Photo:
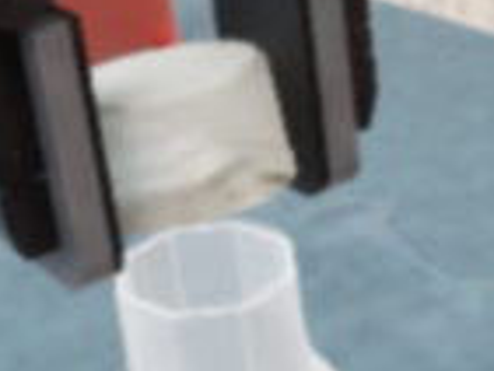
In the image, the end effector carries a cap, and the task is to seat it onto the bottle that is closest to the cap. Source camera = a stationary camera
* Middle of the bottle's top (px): x=204, y=268
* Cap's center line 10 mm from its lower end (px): x=164, y=121
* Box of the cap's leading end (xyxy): [69, 150, 295, 234]
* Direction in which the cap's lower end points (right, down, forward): [0.25, 0.96, 0.12]
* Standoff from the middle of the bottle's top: 11 mm
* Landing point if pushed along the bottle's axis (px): x=192, y=260
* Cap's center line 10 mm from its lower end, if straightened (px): x=170, y=124
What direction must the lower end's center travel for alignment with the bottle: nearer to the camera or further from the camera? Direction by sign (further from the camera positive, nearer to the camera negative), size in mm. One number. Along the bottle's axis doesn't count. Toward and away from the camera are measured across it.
-3
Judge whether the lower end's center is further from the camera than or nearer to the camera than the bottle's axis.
Further
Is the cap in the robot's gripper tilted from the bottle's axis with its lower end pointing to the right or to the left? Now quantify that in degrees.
4° right
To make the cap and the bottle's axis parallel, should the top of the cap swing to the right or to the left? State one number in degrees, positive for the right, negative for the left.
+4
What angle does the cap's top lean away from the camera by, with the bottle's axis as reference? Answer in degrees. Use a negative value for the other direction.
+10
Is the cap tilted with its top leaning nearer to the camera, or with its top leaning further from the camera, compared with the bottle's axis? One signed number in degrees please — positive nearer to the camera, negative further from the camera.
-10
